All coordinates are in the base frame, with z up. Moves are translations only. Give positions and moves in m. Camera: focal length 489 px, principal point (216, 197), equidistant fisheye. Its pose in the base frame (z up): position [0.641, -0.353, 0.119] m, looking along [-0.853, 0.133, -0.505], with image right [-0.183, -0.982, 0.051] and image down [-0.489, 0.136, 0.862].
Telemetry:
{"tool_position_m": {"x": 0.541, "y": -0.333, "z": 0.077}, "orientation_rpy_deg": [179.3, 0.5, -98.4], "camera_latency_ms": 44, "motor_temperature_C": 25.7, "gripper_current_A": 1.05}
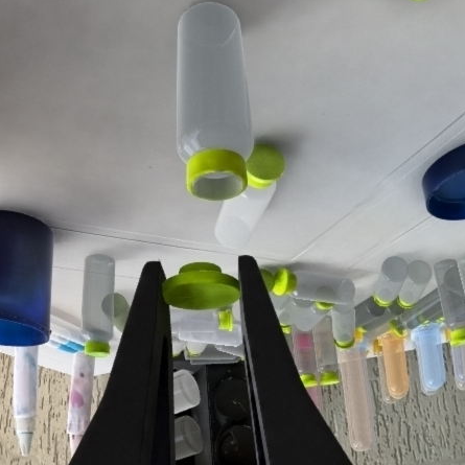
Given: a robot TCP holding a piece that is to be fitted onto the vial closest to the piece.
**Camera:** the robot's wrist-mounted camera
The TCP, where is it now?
{"x": 0.541, "y": -0.333, "z": 0.077}
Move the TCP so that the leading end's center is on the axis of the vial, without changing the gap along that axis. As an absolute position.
{"x": 0.545, "y": -0.339, "z": 0.077}
